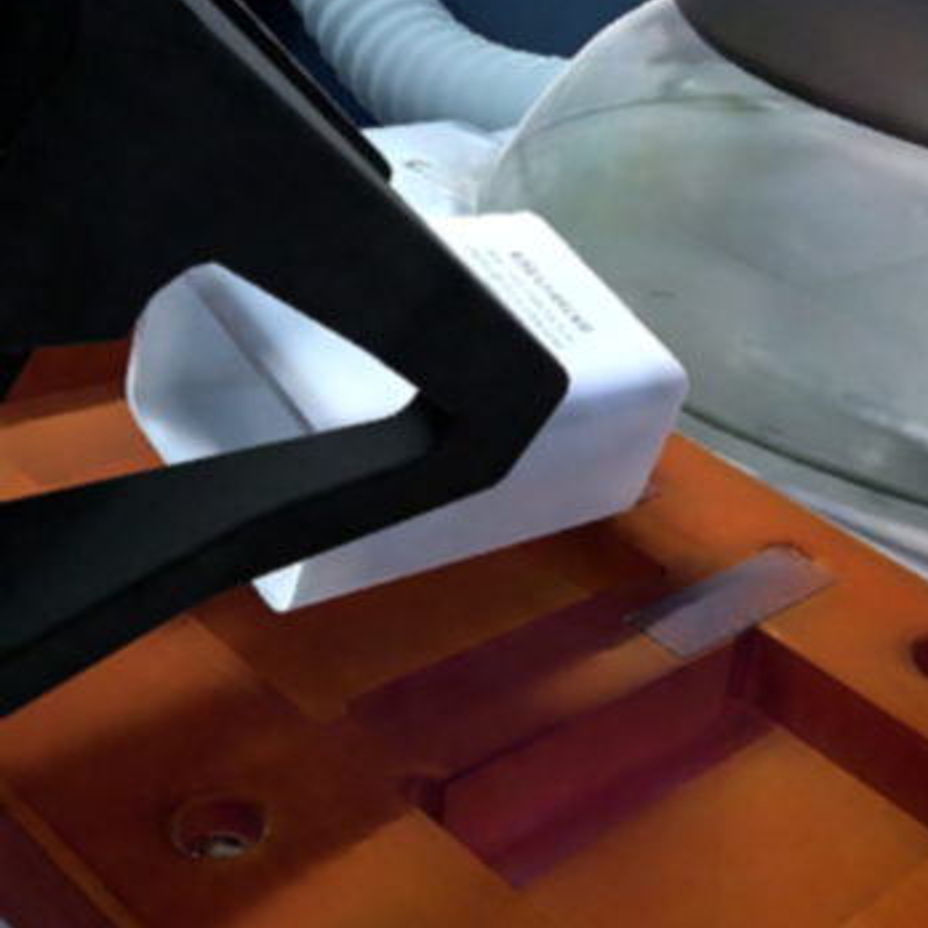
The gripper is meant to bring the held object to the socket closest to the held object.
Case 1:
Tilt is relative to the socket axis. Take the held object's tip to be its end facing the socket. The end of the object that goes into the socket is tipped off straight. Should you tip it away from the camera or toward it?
toward
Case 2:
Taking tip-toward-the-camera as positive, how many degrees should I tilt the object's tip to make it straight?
11 degrees
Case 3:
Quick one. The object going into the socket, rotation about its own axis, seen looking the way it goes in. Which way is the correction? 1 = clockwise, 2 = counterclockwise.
2
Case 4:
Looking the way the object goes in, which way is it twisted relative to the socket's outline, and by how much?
Clockwise, 4°
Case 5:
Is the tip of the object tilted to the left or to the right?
The tip is tilted to the left.
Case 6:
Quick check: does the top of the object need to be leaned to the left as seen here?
Yes.
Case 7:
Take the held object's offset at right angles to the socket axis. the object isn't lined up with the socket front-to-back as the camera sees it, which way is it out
back, away from the camera
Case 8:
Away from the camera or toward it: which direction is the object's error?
Away from the camera.
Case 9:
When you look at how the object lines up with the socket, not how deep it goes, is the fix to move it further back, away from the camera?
No
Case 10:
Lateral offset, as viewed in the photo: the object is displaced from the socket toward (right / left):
Left
